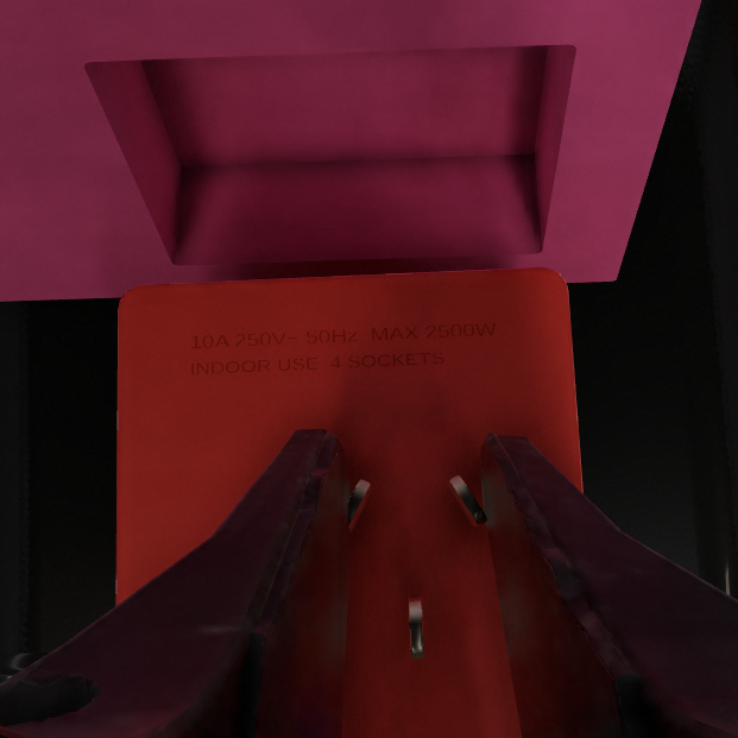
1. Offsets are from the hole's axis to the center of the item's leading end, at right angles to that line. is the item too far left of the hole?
no
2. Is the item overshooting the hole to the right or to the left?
right
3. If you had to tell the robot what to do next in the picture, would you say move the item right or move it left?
I'd say move it left.
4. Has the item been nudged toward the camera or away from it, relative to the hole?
Away from it
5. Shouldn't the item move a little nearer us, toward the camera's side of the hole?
Yes
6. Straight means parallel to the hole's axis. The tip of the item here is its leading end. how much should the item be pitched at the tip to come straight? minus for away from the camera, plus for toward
-13.3°
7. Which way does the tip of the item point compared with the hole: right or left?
Left
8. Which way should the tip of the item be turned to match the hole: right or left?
Right
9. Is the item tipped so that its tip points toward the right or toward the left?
Its tip points toward the left.
